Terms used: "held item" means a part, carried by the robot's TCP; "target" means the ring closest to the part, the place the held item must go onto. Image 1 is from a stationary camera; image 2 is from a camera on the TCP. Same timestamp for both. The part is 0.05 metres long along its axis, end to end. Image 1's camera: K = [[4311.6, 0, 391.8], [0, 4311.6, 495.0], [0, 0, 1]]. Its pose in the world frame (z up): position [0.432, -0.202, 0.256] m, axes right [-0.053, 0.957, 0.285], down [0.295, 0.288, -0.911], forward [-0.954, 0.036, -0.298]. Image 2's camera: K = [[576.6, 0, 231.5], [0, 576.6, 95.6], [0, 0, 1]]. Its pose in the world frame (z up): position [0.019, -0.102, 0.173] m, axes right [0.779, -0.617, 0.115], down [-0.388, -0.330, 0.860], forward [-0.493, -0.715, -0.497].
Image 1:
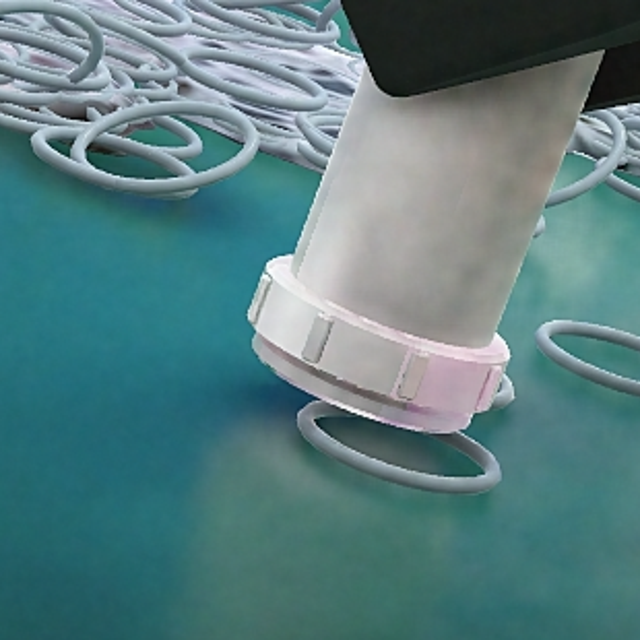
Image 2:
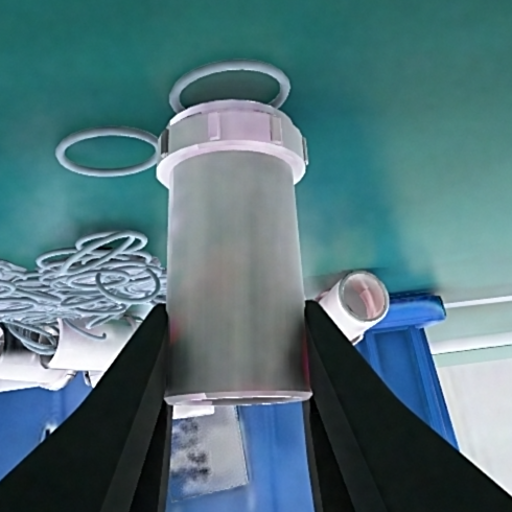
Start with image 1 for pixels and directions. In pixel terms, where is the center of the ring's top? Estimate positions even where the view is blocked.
(401, 439)
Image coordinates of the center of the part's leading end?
(358, 388)
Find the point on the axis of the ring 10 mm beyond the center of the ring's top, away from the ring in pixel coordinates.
(426, 358)
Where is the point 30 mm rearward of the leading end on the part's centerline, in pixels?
(450, 146)
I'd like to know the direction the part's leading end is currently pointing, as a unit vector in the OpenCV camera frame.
[-0.35, 0.91, 0.24]
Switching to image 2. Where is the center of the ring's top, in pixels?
(230, 98)
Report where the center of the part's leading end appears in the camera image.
(229, 130)
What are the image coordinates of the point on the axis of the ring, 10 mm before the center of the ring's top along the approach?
(236, 143)
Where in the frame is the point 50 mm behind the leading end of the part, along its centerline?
(238, 398)
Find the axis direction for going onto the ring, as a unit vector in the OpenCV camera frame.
[-0.11, -0.86, 0.50]
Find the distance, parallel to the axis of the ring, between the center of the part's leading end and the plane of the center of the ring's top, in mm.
3 mm
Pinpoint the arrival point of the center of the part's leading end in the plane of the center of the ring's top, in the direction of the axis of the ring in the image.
(228, 118)
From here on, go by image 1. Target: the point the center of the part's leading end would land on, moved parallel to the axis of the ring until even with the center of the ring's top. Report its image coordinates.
(351, 410)
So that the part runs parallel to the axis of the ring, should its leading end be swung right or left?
right
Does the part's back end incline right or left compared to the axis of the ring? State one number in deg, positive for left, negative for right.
-3.6
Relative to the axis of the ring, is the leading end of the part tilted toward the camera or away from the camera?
toward
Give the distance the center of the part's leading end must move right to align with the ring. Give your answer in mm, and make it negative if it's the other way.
+6
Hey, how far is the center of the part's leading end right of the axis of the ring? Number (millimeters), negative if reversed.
-6
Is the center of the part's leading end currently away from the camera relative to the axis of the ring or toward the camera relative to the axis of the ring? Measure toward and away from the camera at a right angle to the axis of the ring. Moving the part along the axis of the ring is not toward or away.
away
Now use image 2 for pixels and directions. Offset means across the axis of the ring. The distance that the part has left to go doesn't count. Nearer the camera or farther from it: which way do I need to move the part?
Nearer the camera.
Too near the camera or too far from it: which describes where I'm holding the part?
Too far from it.
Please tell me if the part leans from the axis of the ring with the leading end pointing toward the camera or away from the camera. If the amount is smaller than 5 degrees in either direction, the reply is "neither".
neither
